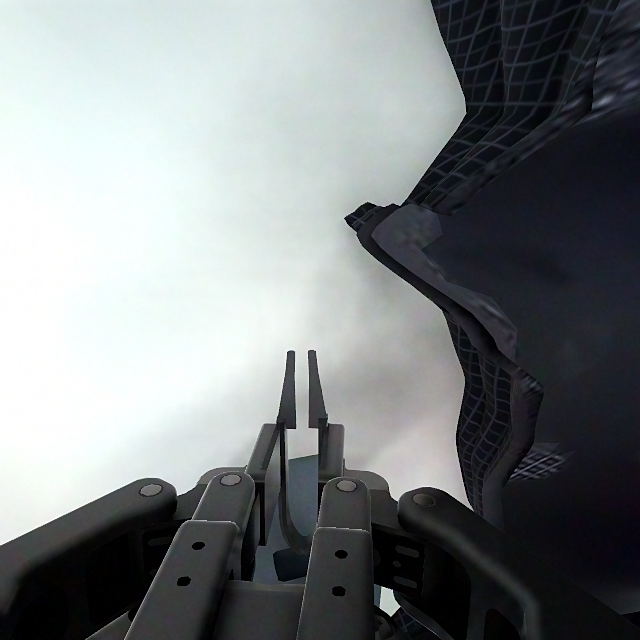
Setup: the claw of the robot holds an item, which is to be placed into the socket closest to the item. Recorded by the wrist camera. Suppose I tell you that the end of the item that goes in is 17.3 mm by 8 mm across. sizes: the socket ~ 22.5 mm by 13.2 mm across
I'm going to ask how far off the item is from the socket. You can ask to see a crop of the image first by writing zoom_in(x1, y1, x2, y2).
zoom_in(170, 370, 440, 640)
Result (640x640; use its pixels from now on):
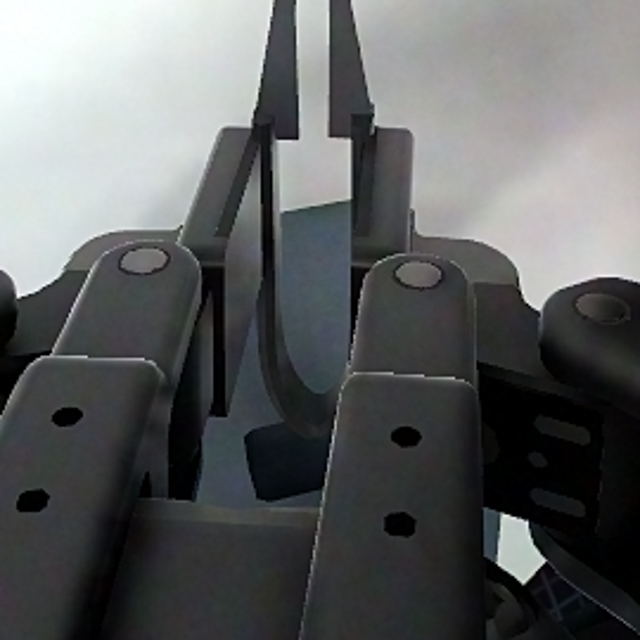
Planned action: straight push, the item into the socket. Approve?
Not yet. Swing the item's tail end 9° toward the camera, pivoting on its leading end. Roll it 20° counterclockwise, as seen from its tail end. Then slide it straight in.
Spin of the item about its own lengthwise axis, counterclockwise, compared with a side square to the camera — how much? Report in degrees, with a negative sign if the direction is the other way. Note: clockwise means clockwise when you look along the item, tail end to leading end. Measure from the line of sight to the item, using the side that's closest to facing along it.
-6
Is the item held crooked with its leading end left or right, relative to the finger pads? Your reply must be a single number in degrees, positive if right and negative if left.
1
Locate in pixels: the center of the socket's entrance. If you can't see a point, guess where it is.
(318, 450)
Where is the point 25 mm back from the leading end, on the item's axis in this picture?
(315, 284)
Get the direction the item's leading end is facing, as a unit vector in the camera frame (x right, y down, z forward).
[0.00, 0.96, 0.27]
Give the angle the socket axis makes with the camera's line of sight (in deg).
38
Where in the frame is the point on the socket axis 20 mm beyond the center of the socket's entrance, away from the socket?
(318, 358)
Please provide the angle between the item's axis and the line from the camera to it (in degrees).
48
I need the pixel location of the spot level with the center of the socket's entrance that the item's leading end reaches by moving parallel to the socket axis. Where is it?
(317, 452)
